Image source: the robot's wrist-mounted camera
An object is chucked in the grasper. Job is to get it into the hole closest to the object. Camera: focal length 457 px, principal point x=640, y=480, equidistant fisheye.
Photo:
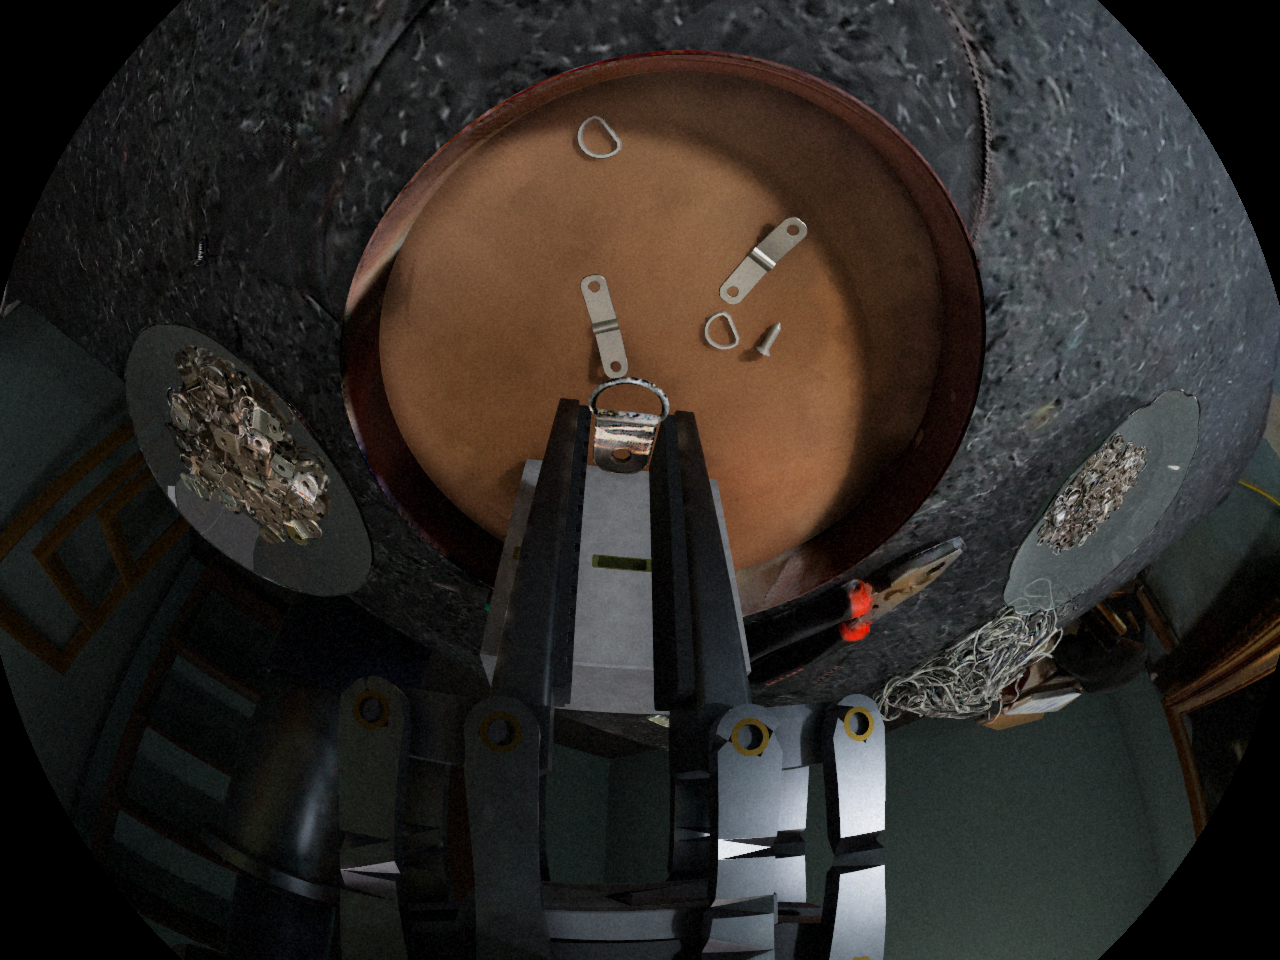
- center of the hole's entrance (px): x=622, y=563
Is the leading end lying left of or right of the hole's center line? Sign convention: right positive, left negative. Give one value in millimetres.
-5.5
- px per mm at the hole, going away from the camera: 2.4
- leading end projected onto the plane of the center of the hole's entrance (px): x=604, y=569
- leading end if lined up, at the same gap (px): x=640, y=466
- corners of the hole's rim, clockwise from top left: x=597, y=555, x=646, y=560, x=646, y=570, x=597, y=566
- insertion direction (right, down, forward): [-0.14, 0.74, 0.65]
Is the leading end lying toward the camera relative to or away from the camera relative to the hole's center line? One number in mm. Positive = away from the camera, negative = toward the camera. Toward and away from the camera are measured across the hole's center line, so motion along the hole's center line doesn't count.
-3.9
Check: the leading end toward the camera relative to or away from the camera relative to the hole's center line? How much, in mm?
toward, 3.9 mm
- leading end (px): x=618, y=472
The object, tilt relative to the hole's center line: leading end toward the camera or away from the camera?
away
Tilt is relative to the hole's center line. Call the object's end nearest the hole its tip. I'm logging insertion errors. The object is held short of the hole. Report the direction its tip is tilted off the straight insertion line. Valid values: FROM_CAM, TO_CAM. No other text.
FROM_CAM
